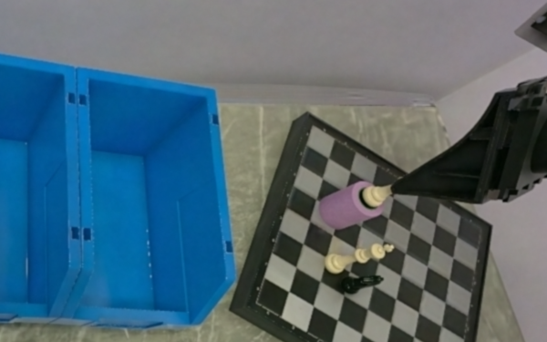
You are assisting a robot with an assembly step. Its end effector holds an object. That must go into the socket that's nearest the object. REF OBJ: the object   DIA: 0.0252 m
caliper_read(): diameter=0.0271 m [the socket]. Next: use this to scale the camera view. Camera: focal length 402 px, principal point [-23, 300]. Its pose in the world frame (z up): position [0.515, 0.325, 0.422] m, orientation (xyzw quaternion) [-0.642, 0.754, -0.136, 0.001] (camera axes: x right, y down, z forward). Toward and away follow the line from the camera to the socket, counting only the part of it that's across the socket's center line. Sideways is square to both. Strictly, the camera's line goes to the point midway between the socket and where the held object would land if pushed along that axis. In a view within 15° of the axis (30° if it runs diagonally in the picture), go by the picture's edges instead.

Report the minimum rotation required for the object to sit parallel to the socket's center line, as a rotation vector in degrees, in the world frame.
[-3, 0, 0]
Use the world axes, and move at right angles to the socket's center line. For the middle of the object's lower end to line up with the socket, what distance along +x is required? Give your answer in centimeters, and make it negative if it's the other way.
-0.1
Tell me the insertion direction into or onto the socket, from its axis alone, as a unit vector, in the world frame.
[0.00, 0.00, -1.00]
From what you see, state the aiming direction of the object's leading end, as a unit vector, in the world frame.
[0.00, 0.05, -1.00]
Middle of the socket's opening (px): [368, 198]
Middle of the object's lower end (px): [370, 197]
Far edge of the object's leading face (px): [377, 194]
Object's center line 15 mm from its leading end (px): [385, 191]
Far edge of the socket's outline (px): [376, 195]
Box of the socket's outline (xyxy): [358, 188, 377, 209]
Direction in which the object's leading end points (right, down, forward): [-0.22, 0.22, 0.95]
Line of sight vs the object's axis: 61.6 degrees
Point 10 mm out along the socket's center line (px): [377, 194]
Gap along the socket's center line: 0.1 cm
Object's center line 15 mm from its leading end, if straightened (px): [385, 191]
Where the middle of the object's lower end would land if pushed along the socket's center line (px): [369, 197]
